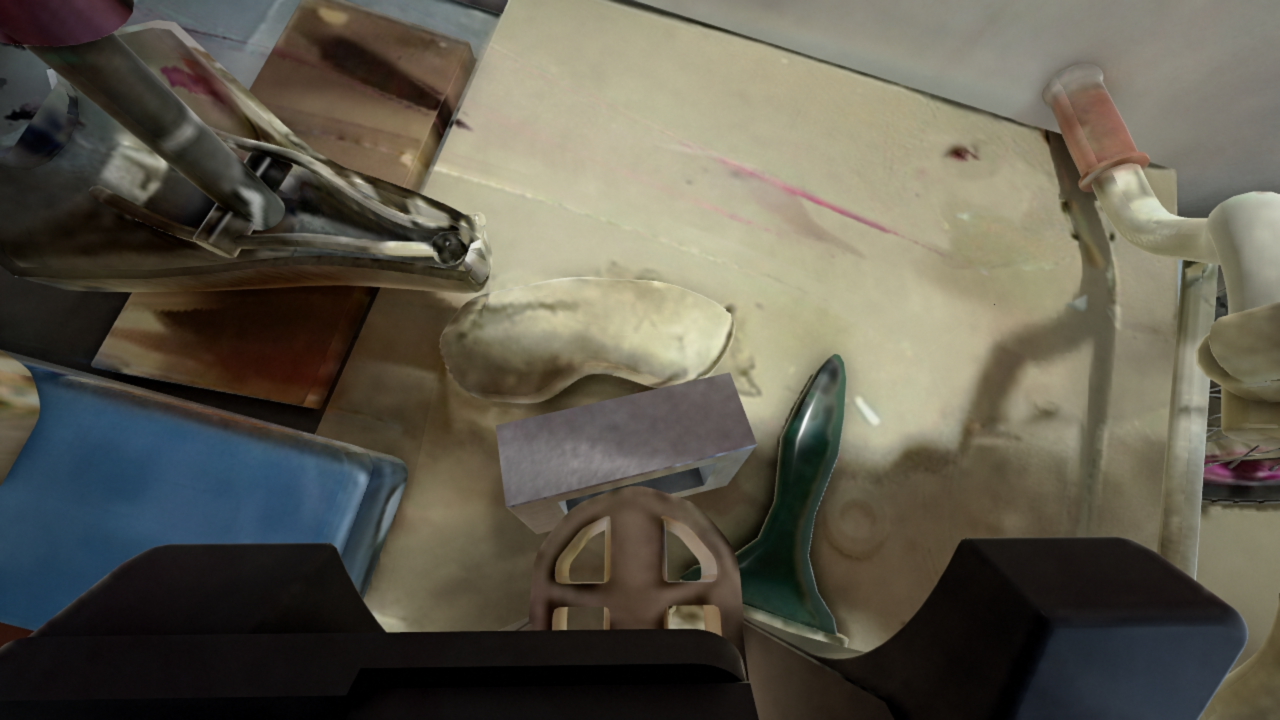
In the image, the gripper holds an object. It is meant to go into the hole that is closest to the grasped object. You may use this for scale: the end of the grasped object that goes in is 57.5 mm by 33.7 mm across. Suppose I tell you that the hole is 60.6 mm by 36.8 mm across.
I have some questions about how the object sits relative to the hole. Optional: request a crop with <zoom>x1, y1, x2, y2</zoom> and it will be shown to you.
<zoom>360, 210, 870, 720</zoom>
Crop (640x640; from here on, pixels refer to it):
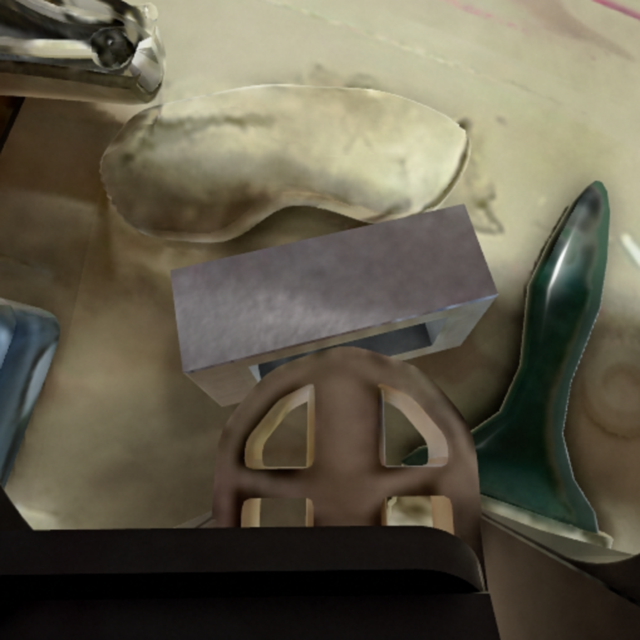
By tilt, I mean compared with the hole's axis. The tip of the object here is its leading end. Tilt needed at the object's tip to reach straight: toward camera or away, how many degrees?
Away, 3°
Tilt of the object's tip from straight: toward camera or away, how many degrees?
Toward, 3°
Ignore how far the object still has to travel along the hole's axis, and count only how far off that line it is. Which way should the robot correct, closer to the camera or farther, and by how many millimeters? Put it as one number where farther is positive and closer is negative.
+34.6 mm
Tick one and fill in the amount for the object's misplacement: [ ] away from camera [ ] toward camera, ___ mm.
Toward camera, 34.6 mm
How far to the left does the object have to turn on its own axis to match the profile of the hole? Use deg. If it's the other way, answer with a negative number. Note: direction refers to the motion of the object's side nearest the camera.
-1
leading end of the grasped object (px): [345, 357]
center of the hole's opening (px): [349, 355]
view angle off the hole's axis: 78°
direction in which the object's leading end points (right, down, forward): [-0.01, -0.91, 0.41]
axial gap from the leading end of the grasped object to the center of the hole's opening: 7.5 mm
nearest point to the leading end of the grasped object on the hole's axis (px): [355, 378]
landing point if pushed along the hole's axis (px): [338, 330]
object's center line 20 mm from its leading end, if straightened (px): [364, 436]
